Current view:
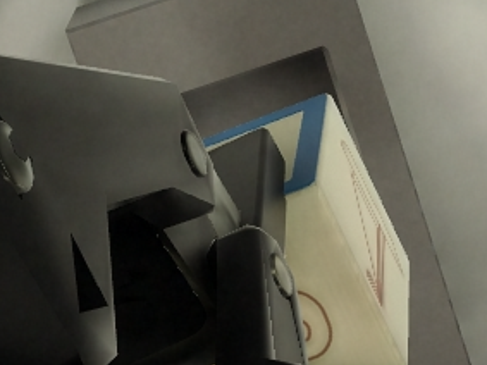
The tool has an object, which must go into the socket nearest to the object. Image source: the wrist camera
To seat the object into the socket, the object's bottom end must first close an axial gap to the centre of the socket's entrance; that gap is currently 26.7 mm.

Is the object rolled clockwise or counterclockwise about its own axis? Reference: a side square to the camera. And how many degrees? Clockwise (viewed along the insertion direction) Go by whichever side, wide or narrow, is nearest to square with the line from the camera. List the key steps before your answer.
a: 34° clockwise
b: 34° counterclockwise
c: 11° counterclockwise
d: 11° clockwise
Across its leading end, its midline runs from [189, 243] to [371, 177]
Square to the camera, that would run from [180, 192] to [377, 229]
So it's rolled about 34° counterclockwise
Final answer: b
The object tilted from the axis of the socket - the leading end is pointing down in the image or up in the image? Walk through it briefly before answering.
Leading end at [278, 211]
10 mm back along its center line: [272, 244]
If it were straight, that would be at [284, 228]
The difference has a component of 15.9 px down in the image
At about 6.95 px/mm, that's 15.9 / 6.95 = 2.3 mm
Its rear end leans asin(2.3 / 10) = 13° that way, so its leading end points up in the image
Final answer: Up
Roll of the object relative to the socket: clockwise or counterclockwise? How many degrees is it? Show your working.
Across its leading end, its midline runs from [189, 243] to [371, 177]
Matched to the socket, that would run from [185, 234] to [375, 187]
So it's rolled about 6° counterclockwise
Final answer: 6° counterclockwise
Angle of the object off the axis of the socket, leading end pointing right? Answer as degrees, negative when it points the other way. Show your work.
Leading end at [278, 211]
10 mm back along its center line: [272, 244]
If it were straight, that would be at [284, 228]
The difference has a component of 11.6 px left
At about 7.14 px/mm, that's 11.6 / 7.14 = 1.6 mm
Its rear end leans asin(1.6 / 10) = 9° that way, so its leading end points right
Final answer: 9
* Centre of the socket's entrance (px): [264, 167]
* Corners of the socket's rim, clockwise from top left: [139, 106], [326, 44], [385, 227], [202, 287]
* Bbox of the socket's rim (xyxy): [139, 44, 385, 287]
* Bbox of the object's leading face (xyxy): [145, 89, 410, 323]
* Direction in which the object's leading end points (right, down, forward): [0.10, -0.39, 0.92]
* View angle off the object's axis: 28°
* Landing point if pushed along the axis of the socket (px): [265, 170]
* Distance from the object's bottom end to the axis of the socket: 0.6 mm
